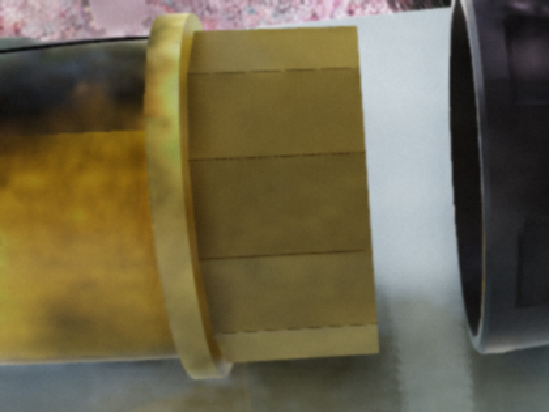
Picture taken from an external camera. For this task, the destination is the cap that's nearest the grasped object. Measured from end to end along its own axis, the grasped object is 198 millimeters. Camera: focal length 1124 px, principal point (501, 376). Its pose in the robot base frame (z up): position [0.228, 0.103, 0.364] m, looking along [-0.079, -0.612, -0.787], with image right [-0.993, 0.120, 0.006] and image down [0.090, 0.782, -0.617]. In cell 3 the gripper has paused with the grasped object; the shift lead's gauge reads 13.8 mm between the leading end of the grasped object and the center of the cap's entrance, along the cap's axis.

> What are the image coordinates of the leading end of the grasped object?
(368, 192)
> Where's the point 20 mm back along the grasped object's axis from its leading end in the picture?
(225, 199)
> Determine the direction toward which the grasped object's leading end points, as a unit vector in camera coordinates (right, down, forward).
[0.99, -0.07, 0.11]
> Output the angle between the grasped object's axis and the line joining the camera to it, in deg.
89.9
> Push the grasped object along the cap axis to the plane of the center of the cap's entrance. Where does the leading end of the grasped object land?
(464, 187)
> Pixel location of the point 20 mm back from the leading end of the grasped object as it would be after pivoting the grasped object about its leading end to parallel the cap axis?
(225, 199)
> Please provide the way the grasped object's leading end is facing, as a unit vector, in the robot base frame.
[-1.00, 0.00, -0.04]
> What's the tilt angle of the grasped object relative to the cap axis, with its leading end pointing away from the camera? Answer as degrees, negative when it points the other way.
+0.1
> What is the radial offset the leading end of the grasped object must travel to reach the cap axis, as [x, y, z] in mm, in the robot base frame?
[-0.1, -0.7, 2.2]
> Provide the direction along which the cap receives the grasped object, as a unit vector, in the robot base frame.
[-1.00, 0.00, -0.04]
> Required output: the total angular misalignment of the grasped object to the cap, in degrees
0.1
